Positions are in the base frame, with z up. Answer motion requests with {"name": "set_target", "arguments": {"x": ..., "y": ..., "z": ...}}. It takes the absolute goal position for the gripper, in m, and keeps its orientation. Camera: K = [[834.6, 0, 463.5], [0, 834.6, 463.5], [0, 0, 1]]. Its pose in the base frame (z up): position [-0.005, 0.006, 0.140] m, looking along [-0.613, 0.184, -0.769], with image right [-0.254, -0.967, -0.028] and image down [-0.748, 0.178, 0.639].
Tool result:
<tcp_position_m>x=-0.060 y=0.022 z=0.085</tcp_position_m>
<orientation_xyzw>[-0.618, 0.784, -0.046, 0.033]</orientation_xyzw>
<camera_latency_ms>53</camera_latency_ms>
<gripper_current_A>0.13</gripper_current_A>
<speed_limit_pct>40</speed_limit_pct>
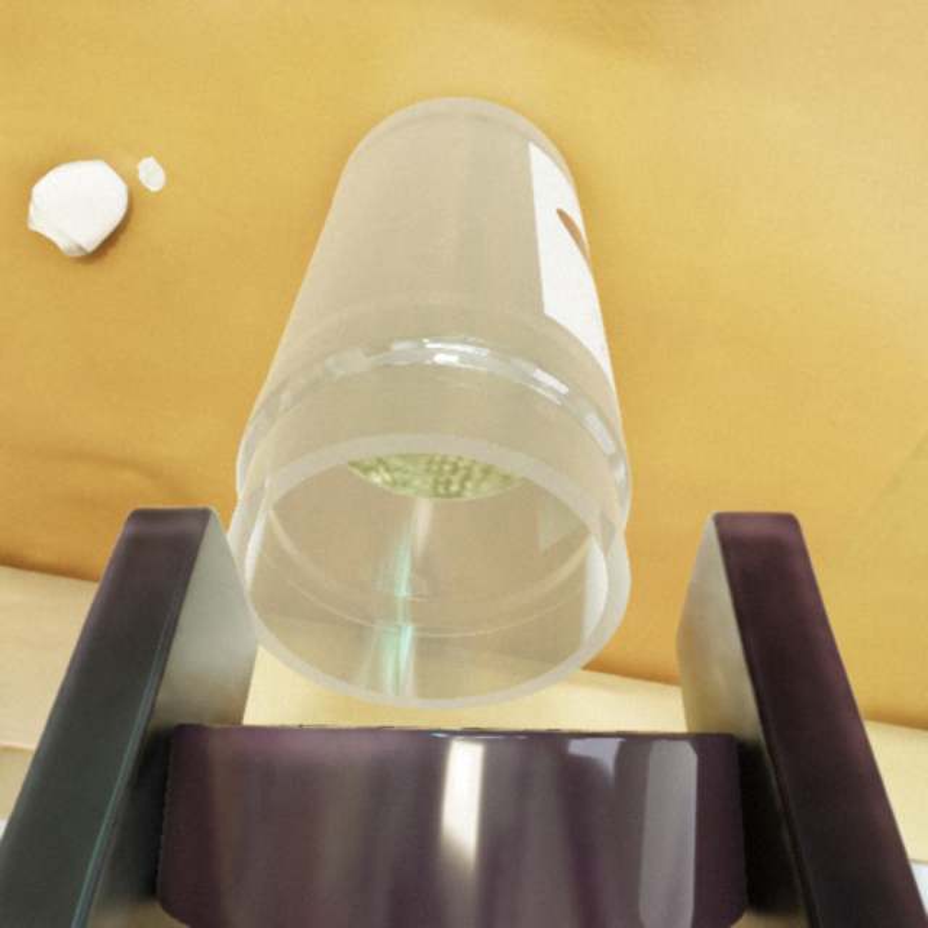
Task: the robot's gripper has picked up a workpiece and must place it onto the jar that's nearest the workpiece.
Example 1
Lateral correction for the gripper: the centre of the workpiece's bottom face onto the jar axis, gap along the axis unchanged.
{"name": "set_target", "arguments": {"x": -0.059, "y": 0.025, "z": 0.085}}
